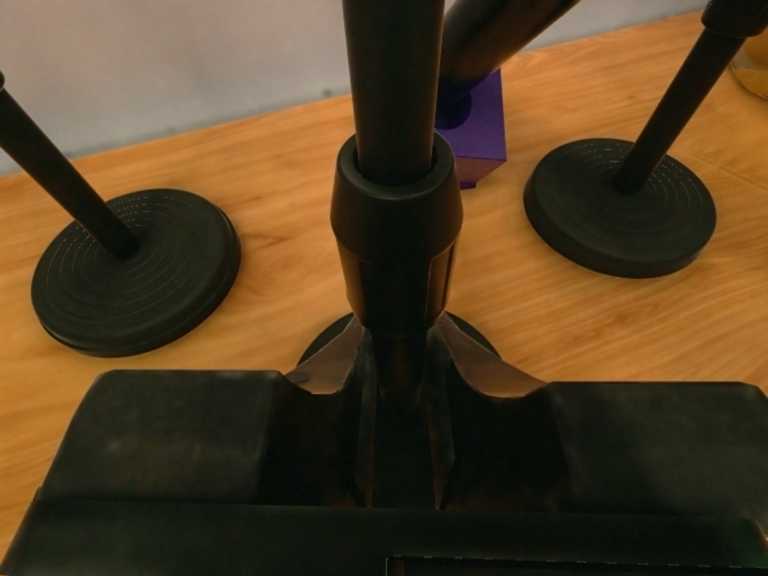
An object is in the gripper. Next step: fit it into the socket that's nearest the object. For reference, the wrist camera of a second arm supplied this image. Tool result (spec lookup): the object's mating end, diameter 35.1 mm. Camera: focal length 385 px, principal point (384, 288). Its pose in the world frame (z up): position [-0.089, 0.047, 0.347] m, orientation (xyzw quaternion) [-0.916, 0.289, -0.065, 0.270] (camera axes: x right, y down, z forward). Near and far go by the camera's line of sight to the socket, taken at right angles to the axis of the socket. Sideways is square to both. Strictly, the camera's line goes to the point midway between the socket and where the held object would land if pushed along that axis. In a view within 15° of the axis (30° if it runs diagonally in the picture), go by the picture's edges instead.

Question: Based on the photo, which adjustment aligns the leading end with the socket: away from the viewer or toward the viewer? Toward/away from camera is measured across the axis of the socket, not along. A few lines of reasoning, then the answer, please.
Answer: Leading end at (440, 73), socket at (441, 97)
Gap along the axis ≈ 8.7 mm
Pushed straight in, it lands at (434, 82)
Its miss has a component of 7.0 px away from the viewer
Scale that way ≈ 1.51 px/mm
Offset = 7.0 / 1.51 = 4.6 mm
Answer: Toward
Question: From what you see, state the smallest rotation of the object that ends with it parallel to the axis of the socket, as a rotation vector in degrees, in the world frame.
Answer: [-7, -2, -1]
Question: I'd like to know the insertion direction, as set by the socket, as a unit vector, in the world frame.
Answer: [0.00, 0.53, -0.85]
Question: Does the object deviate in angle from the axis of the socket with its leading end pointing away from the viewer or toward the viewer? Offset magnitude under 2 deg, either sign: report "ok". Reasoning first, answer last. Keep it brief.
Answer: Leading end at (440, 73)
30 mm back along its center line: (472, 40)
If it were straight, that would be at (466, 33)
The difference has a component of 1.3 px toward the viewer
At about 1.74 px/mm, that's 1.3 / 1.74 = 0.7 mm
Its tail end leans asin(0.7 / 30) = 1° that way, so its leading end points away from the viewer
Answer: ok
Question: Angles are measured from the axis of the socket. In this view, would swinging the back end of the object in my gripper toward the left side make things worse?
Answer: No
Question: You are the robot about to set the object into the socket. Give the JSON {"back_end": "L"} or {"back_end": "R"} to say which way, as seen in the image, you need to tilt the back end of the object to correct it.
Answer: {"back_end": "L"}
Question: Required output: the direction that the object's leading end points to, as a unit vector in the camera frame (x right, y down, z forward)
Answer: [-0.36, -0.01, 0.93]
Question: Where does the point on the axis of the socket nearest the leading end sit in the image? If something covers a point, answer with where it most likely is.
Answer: (447, 88)
